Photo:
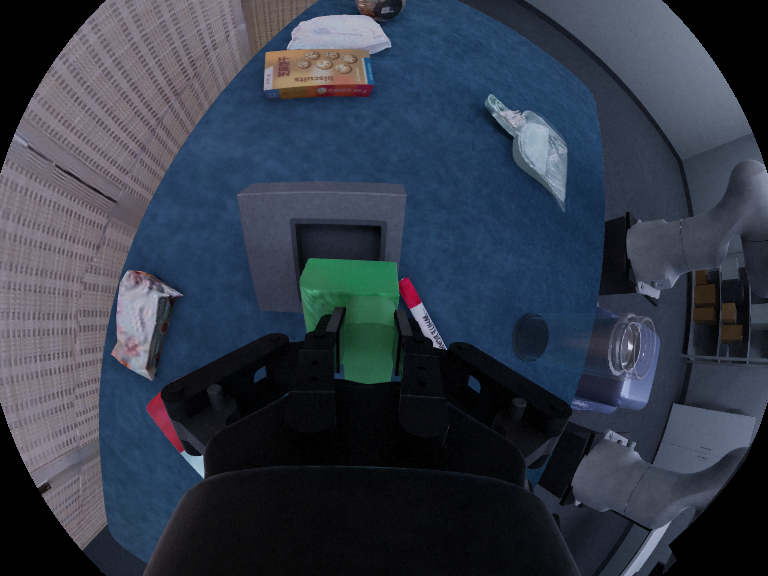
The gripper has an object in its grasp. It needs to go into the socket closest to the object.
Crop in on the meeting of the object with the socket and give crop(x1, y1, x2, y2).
crop(250, 180, 490, 420)
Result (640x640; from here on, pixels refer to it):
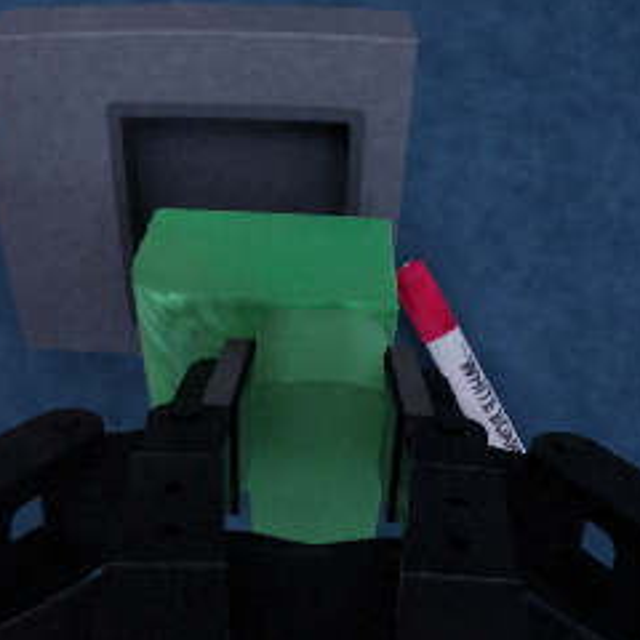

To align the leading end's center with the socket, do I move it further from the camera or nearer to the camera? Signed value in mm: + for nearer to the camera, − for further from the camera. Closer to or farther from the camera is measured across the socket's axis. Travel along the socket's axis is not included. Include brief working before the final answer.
Leading end at (271, 313), socket at (235, 226)
Gap along the axis ≈ 21.8 mm
Pushed straight in, it lands at (276, 268)
Its miss has a component of 35.0 px further from the camera
Scale that way ≈ 2.87 px/mm
Offset = 35.0 / 2.87 = 12.2 mm
Answer: +12.2

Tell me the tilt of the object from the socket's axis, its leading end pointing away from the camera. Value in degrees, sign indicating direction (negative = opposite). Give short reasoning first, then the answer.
If it were straight, the object would be seen about 38° from end-on
It's seen about 38° from end-on
Its tail end leans 38 - 38 = 0°
Answer: 0

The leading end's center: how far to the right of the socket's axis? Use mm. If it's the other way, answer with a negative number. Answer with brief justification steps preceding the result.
Leading end at (271, 313), socket at (235, 226)
Gap along the axis ≈ 21.8 mm
Pushed straight in, it lands at (276, 268)
Its miss has a component of 47.1 px to the right
Scale that way ≈ 3.4 px/mm
Offset = 47.1 / 3.4 = 13.9 mm
Answer: +13.9

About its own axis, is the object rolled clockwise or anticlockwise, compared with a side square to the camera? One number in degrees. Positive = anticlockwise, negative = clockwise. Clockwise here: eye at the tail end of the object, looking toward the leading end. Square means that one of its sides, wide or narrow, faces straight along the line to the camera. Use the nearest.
+6

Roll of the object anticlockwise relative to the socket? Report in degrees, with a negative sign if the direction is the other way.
0
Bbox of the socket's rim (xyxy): [119, 116, 351, 323]
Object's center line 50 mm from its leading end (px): (254, 449)
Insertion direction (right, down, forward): [-0.03, -0.58, 0.81]
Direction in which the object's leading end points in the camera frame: [-0.01, -0.58, 0.81]
